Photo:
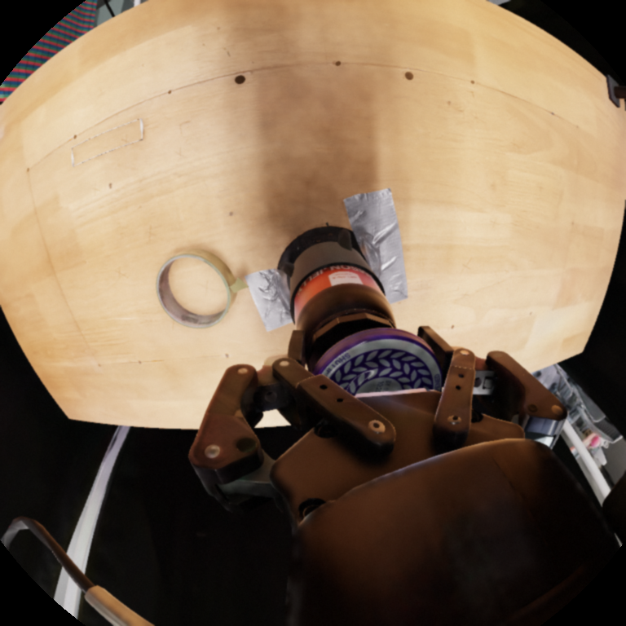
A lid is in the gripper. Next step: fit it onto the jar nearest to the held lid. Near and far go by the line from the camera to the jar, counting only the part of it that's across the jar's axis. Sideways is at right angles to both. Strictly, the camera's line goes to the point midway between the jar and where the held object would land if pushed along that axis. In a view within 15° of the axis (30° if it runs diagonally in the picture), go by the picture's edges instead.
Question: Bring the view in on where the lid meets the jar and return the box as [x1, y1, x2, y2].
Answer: [190, 220, 440, 470]
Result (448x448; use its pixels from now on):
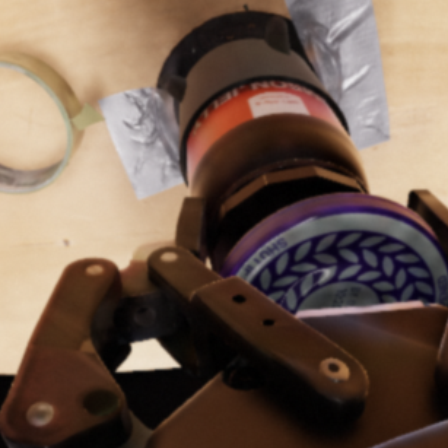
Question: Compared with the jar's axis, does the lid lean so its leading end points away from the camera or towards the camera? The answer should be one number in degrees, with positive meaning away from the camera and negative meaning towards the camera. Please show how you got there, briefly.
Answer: If it were straight, the lid would be seen about 49° from end-on
It's seen about 38° from end-on
Its tail end leans 49 - 38 = 11° towards the camera, so its leading end points away from the camera
Final answer: 11
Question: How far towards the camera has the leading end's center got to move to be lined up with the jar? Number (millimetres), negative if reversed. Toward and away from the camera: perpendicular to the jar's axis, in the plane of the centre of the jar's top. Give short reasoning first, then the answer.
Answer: Leading end at (333, 304), jar at (298, 253)
Gap along the axis ≈ 31.8 mm
Pushed straight on, it lands at (308, 234)
Its miss has a component of 14.2 px towards the camera
Scale that way ≈ 2.26 px/mm
Offset = 14.2 / 2.26 = 6.3 mm
Final answer: -6.3
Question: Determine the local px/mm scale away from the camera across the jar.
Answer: 2.2
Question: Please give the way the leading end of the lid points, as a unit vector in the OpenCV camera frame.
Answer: [0.00, -0.33, 0.95]
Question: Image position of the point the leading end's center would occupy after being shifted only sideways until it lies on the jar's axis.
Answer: (320, 323)
